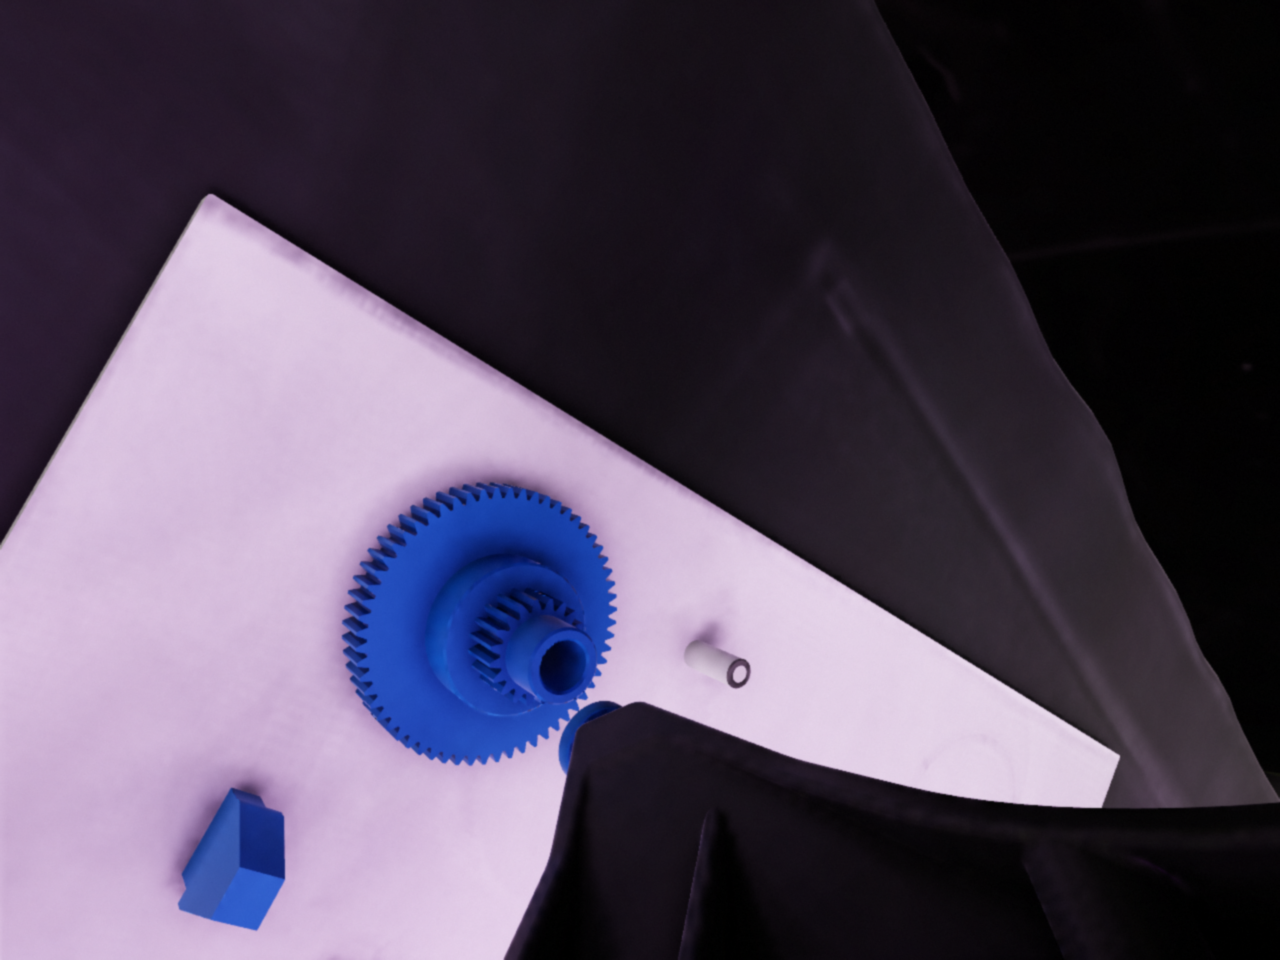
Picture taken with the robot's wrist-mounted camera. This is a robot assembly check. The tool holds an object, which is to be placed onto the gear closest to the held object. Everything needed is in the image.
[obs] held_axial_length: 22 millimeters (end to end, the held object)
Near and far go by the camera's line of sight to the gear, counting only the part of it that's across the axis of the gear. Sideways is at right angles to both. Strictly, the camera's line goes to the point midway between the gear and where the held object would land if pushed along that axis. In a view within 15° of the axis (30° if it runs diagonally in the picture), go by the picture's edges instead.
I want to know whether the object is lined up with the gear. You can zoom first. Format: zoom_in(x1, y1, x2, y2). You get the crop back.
zoom_in(460, 560, 710, 810)
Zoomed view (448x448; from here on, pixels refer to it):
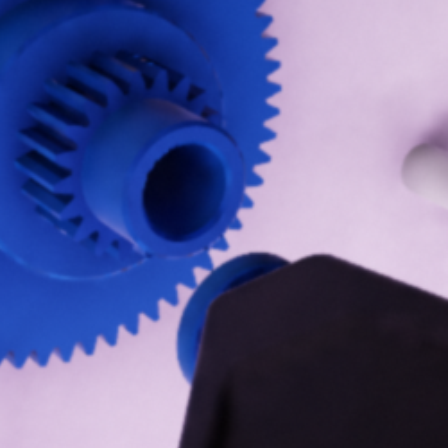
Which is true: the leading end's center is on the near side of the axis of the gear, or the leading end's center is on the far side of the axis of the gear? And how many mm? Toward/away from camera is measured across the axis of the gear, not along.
near side, 2.5 mm
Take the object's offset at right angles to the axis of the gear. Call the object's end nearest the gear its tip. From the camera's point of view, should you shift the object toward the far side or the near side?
The far side
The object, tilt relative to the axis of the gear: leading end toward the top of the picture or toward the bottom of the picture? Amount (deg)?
up, 1°
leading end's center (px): [242, 325]
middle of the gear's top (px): [187, 191]
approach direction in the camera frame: [-0.55, -0.12, 0.83]
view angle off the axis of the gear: 34°
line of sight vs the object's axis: 39°
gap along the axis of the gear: 23.4 mm
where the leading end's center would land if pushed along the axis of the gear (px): [128, 247]
